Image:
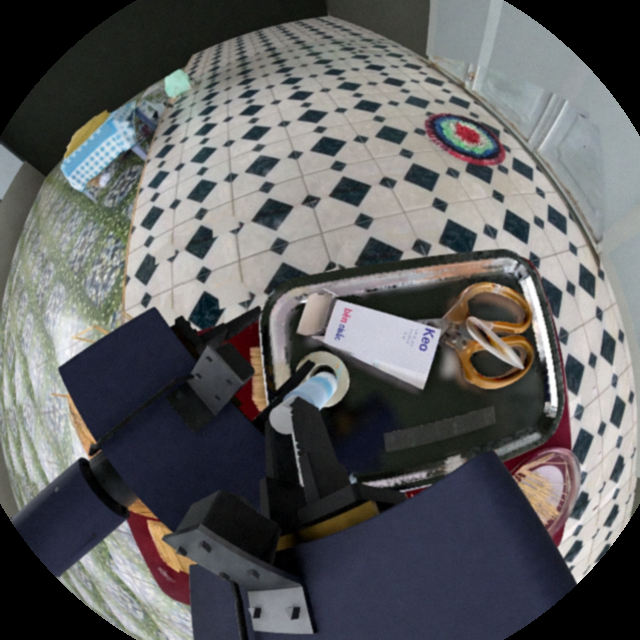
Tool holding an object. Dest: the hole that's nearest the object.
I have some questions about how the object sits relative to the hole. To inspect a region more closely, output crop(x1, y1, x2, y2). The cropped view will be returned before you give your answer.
crop(280, 340, 380, 440)
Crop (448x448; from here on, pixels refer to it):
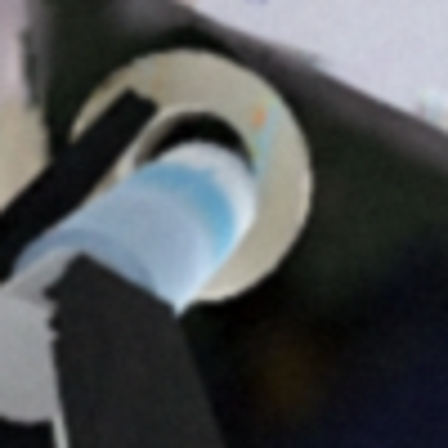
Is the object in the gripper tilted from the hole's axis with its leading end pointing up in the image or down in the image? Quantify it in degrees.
13° up
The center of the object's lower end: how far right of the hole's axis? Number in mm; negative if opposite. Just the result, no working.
+4
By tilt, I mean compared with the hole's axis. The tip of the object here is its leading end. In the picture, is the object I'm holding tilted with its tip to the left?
No
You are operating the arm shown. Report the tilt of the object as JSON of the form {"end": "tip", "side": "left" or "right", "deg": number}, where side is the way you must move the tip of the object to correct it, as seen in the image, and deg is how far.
{"end": "tip", "side": "left", "deg": 8}
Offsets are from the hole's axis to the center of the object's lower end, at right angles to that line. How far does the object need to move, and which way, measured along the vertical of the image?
4 mm toward the top
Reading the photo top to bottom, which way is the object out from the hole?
Toward the bottom
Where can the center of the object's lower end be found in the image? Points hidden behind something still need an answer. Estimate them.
[201, 196]
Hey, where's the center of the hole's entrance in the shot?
[185, 176]
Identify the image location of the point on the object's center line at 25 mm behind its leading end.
[163, 231]
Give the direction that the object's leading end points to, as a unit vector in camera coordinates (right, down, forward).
[0.27, 0.00, 0.96]
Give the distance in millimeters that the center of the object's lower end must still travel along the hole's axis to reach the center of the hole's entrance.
Hard to tell from nearly end-on: roughly 3 to 26 mm. A side view would help.
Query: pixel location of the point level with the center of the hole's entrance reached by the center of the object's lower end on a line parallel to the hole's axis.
[204, 195]
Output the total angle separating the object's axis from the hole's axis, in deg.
15
